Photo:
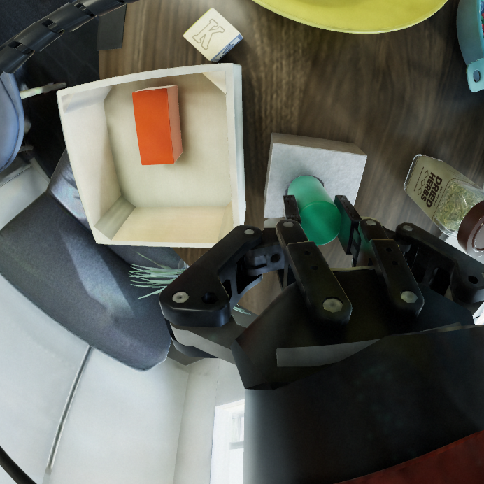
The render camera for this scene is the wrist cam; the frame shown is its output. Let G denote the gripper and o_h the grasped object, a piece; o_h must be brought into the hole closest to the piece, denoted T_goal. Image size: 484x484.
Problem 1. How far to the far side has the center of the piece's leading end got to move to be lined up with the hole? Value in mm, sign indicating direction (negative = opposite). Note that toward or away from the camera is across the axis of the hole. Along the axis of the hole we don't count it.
2.9
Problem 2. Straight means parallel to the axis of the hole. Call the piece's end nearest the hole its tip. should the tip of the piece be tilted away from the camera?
no
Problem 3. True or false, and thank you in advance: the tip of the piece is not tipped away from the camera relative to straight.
False
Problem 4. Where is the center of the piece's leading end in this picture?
(305, 192)
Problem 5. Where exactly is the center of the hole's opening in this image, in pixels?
(305, 194)
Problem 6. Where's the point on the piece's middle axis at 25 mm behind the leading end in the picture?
(309, 203)
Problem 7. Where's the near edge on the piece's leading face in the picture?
(300, 175)
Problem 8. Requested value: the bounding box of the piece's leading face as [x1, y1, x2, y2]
[287, 175, 323, 209]
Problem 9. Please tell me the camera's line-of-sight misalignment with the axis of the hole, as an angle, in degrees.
28
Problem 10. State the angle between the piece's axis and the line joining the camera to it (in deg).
19
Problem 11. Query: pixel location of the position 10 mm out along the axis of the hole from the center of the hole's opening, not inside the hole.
(307, 200)
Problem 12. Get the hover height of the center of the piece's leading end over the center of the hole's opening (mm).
2.4
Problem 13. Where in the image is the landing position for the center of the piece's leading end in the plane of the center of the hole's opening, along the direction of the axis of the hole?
(305, 191)
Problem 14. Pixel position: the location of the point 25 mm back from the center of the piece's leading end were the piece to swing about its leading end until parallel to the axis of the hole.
(310, 208)
